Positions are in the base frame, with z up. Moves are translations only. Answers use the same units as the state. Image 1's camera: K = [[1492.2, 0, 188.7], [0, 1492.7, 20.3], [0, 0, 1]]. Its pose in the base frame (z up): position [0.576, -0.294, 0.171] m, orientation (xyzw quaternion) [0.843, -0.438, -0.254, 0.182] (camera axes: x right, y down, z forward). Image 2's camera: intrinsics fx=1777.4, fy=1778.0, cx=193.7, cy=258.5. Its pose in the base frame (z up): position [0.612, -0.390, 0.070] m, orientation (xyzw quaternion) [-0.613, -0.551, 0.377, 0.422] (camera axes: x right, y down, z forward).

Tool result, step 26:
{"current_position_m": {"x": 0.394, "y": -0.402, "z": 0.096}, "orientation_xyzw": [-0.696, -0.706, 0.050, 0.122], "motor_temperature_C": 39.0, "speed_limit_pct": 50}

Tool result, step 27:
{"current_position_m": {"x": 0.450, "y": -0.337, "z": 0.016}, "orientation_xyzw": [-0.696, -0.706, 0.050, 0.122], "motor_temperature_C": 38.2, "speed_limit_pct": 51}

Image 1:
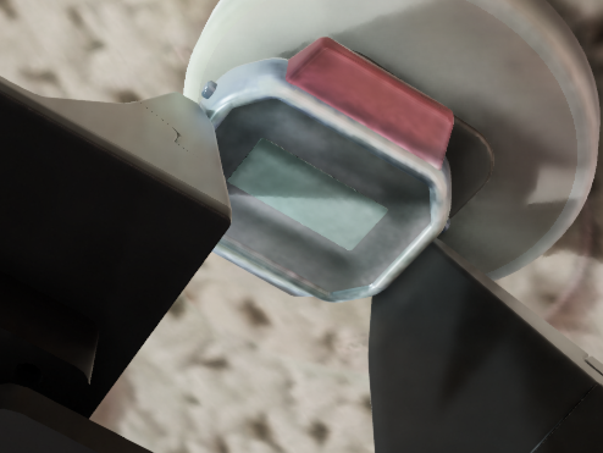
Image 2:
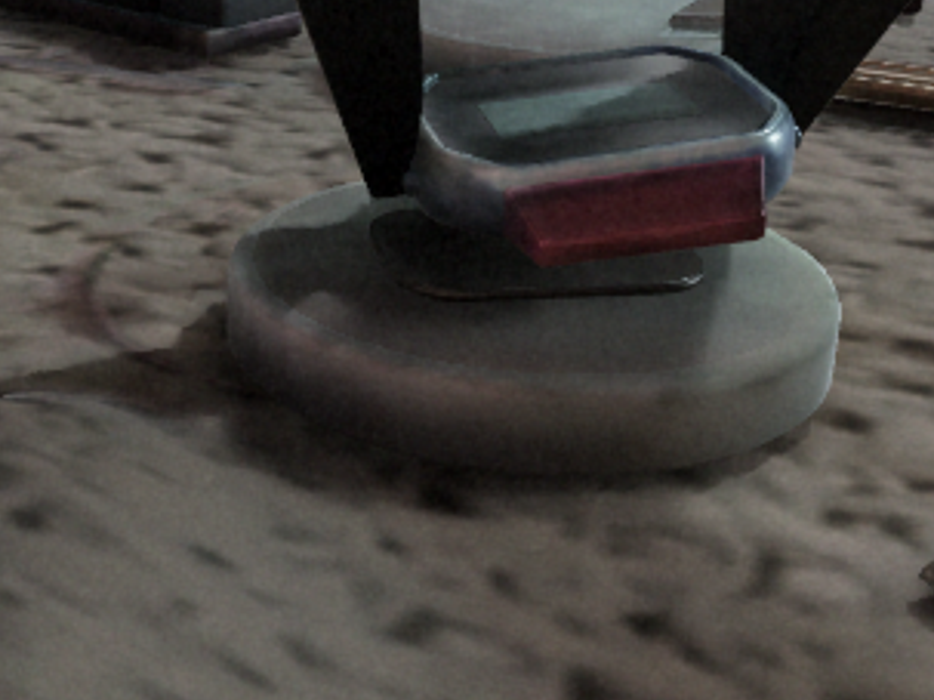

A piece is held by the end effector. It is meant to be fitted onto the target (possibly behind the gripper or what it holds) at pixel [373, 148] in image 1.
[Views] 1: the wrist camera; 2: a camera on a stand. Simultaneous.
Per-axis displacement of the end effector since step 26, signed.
{"x": 0.056, "y": 0.065, "z": -0.080}

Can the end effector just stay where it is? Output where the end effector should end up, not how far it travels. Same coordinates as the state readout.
{"x": 0.450, "y": -0.337, "z": 0.016}

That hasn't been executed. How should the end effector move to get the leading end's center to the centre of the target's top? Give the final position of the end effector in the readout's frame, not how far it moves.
{"x": 0.455, "y": -0.343, "z": 0.011}
